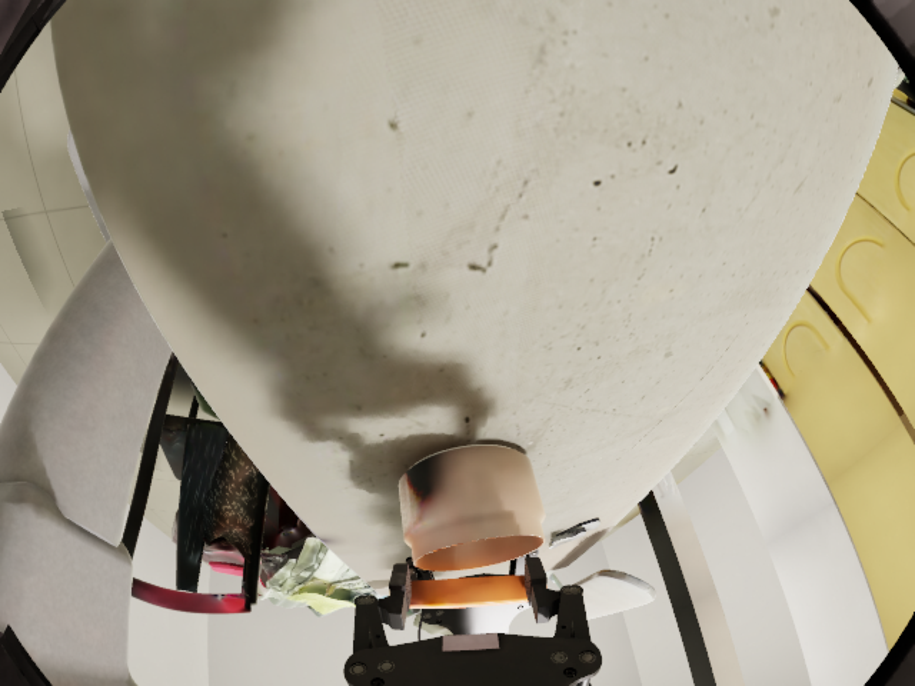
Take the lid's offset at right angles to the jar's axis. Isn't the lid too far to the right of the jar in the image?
No

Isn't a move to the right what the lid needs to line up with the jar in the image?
Yes

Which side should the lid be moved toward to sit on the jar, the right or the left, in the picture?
right

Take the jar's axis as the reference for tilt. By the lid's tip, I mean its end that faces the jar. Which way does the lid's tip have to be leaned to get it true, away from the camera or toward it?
Away

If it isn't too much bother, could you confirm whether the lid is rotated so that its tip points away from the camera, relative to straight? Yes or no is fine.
No

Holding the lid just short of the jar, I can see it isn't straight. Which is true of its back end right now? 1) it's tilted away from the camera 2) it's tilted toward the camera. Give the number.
1

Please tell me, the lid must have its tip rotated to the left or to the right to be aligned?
To the left.
